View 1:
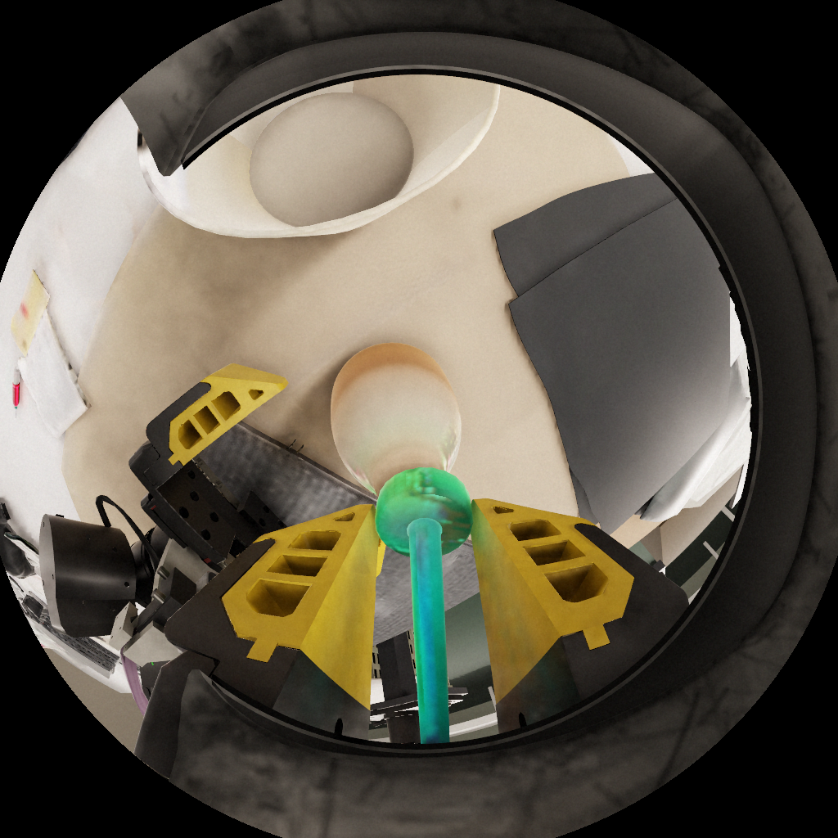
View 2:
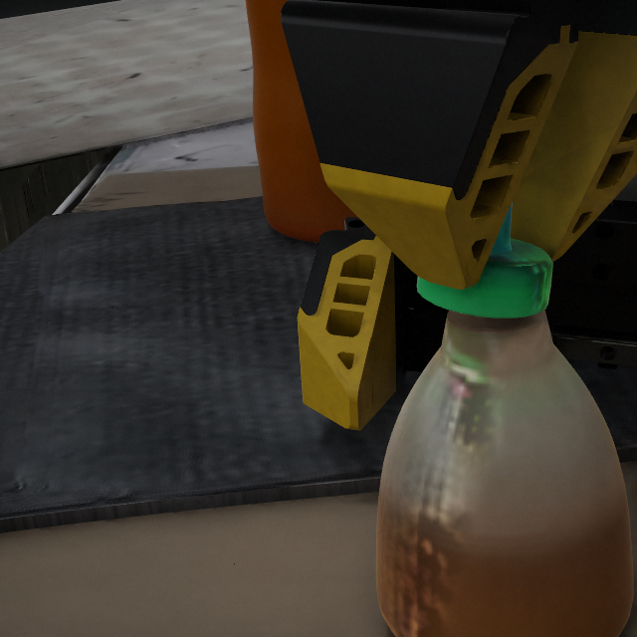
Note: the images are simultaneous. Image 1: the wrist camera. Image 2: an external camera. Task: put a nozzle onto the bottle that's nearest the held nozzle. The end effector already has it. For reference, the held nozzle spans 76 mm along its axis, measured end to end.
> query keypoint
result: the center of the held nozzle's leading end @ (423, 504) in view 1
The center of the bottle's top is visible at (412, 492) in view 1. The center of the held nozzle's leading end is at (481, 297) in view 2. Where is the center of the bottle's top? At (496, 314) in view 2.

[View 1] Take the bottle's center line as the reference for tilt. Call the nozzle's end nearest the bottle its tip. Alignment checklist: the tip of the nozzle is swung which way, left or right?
right
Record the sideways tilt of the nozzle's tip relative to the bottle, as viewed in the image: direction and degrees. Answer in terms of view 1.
Right, 9°
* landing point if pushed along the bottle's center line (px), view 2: (482, 316)
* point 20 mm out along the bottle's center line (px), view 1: (422, 534)
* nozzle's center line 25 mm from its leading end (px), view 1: (425, 559)
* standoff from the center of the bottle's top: 5.0 mm
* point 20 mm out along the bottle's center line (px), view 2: (494, 237)
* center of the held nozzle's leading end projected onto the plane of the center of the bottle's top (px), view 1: (421, 495)
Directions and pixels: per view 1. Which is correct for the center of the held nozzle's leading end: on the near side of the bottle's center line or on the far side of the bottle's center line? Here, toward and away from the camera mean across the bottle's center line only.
far side
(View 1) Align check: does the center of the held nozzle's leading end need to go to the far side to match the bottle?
no
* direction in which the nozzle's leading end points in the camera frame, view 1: [0.00, -0.40, 0.92]
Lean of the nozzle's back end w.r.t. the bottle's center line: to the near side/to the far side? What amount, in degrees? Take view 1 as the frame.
6° to the near side
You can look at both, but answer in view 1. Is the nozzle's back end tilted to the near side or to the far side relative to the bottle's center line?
near side
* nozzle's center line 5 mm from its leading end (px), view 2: (484, 278)
